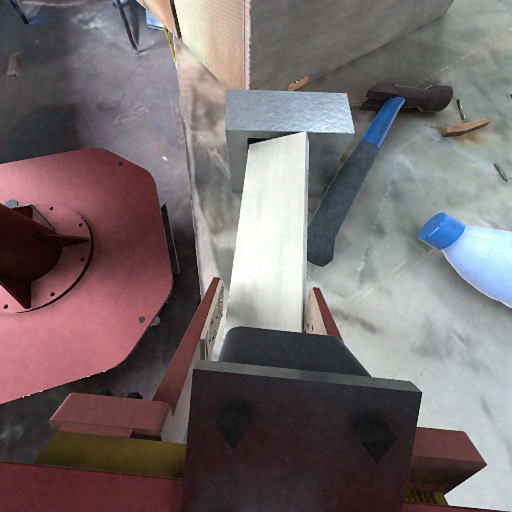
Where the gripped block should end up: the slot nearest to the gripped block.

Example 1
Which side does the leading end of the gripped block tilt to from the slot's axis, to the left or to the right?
right

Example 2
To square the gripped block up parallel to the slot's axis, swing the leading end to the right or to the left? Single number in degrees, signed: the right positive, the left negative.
-6

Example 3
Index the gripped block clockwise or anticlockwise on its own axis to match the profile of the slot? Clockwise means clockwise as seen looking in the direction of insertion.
clockwise

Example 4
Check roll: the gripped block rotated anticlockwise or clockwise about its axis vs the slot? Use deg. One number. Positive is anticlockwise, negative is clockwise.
+23

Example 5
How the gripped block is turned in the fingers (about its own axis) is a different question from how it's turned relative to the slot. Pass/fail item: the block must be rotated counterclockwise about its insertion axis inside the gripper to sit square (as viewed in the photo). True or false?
False

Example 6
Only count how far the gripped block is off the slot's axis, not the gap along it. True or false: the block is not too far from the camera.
True

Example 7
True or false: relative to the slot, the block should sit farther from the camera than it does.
True

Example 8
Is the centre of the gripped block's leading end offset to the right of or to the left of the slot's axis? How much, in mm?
right, 1.1 mm

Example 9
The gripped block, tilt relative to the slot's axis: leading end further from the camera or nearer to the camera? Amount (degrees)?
further, 1°
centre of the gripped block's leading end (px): (278, 143)
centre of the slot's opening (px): (277, 146)
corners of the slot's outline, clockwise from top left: (247, 137), (309, 139), (304, 154), (247, 153)
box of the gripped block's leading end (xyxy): [248, 130, 309, 155]
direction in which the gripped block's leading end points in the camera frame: [0.09, -0.94, 0.32]
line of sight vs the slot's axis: 45°
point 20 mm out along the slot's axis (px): (278, 166)
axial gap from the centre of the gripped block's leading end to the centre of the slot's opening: 2.6 mm
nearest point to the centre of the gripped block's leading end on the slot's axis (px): (277, 149)
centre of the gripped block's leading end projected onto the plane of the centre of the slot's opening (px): (278, 141)
